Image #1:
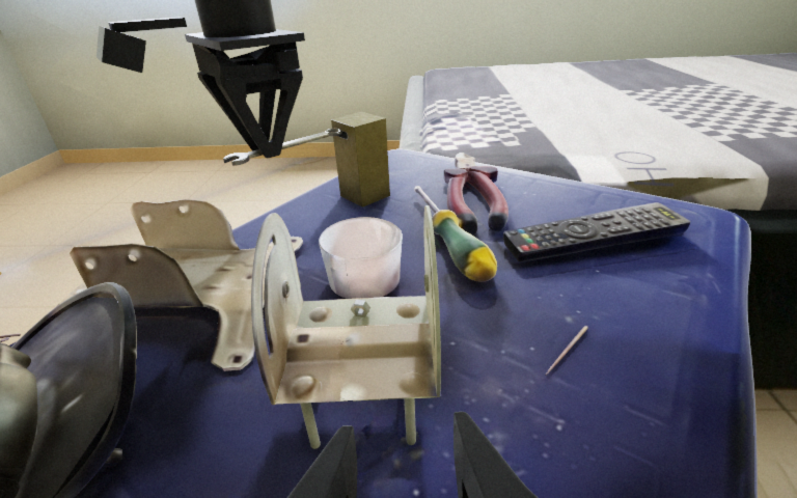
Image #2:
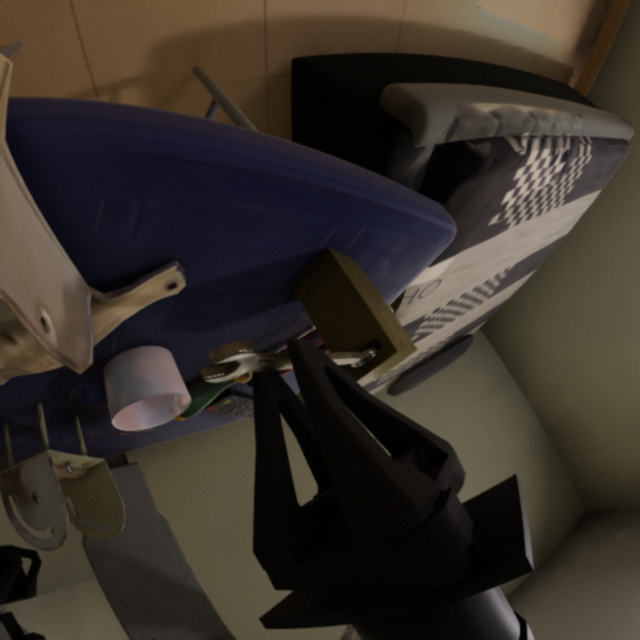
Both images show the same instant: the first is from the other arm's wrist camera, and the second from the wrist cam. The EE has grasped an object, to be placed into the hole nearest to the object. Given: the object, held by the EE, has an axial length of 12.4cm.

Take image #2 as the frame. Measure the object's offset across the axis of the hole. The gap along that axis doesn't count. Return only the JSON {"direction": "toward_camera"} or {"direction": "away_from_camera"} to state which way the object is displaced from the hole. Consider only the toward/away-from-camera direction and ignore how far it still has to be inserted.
{"direction": "toward_camera"}
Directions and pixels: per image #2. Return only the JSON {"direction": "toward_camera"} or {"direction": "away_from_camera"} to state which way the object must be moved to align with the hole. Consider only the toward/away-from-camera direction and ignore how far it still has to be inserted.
{"direction": "away_from_camera"}
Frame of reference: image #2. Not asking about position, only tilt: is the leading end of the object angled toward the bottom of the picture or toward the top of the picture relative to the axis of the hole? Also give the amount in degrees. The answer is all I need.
down, 0.9°
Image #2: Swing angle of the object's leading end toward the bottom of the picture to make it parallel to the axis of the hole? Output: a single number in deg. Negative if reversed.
-0.9
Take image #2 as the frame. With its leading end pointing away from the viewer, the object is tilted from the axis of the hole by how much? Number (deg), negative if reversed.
+1.0
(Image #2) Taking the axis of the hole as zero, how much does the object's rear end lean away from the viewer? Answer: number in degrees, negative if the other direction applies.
-1.0
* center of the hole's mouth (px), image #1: (341, 134)
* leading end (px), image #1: (340, 130)
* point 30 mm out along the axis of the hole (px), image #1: (317, 141)
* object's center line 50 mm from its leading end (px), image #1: (298, 141)
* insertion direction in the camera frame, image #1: [0.75, -0.38, 0.55]
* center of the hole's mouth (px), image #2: (367, 350)
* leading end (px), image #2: (369, 357)
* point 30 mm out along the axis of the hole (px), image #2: (343, 352)
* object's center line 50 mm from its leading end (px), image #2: (327, 359)
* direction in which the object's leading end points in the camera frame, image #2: [0.56, 0.07, 0.83]
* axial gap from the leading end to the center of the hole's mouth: 1 mm
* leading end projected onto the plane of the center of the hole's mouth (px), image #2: (370, 357)
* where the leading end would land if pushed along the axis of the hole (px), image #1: (341, 130)
